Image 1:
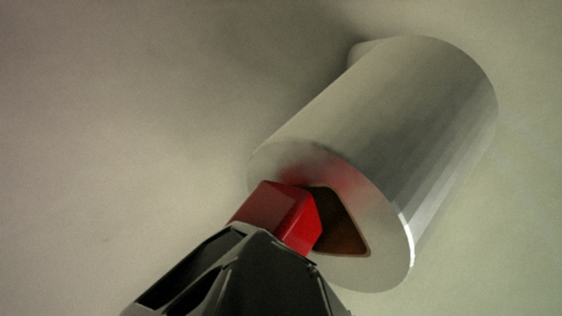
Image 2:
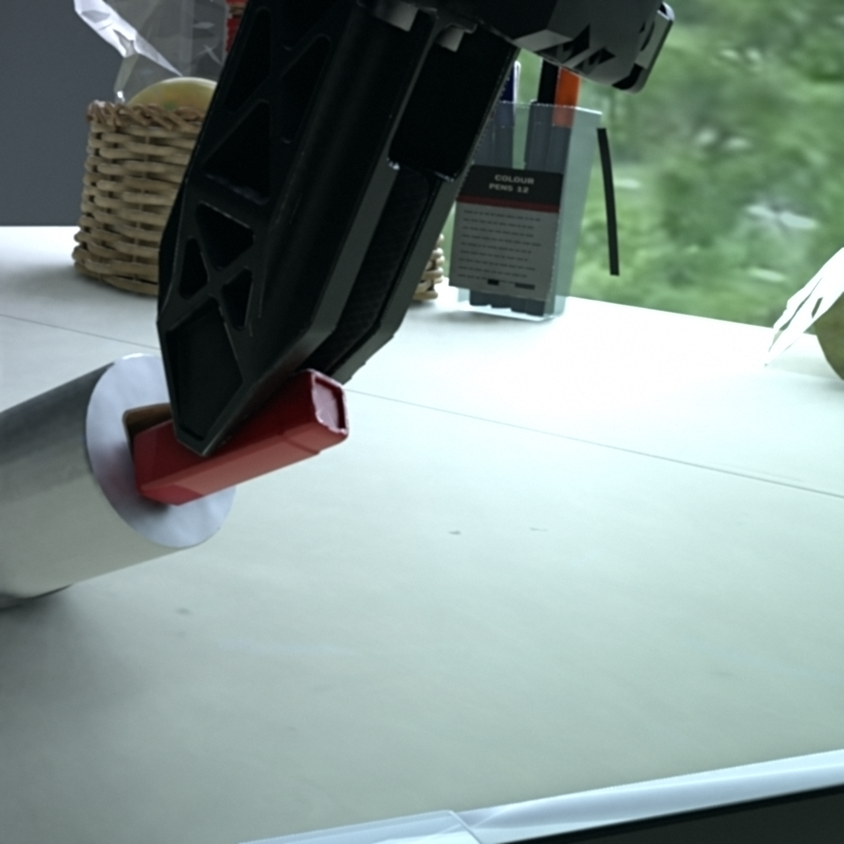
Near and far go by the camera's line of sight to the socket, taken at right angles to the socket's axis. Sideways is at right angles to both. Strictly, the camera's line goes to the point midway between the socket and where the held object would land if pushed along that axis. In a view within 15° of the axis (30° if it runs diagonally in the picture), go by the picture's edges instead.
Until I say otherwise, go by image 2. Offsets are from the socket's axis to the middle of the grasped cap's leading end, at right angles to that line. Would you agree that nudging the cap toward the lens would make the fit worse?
Yes
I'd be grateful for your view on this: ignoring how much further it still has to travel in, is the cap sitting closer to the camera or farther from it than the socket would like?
closer
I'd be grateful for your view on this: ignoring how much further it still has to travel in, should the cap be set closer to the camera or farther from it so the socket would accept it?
farther
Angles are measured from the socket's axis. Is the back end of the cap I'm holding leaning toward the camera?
No.
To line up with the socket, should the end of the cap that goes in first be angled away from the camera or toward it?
away
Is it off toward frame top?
No
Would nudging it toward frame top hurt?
No
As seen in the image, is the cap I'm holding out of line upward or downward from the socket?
downward
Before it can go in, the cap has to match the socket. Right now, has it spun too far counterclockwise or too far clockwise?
clockwise
